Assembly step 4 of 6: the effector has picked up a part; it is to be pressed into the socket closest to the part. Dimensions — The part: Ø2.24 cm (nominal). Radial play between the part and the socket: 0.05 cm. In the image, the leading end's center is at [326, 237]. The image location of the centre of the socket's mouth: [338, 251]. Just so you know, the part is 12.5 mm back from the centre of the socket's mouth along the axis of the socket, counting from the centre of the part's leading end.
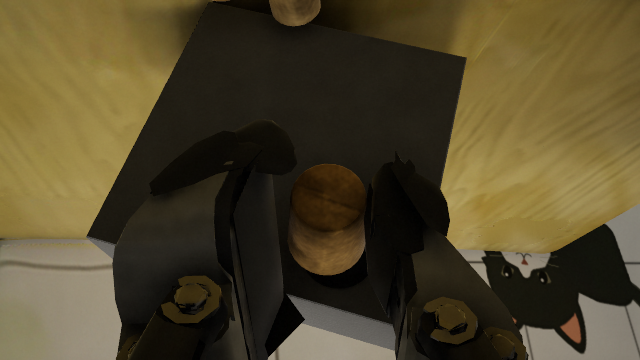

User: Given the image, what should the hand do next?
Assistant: Move the part 3.7 mm right. Then slide it straight in.
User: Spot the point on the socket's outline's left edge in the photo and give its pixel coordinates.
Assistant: [300, 248]
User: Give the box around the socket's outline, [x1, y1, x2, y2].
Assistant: [300, 216, 376, 288]
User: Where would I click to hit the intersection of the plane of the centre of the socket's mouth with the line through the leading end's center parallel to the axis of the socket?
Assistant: [326, 251]
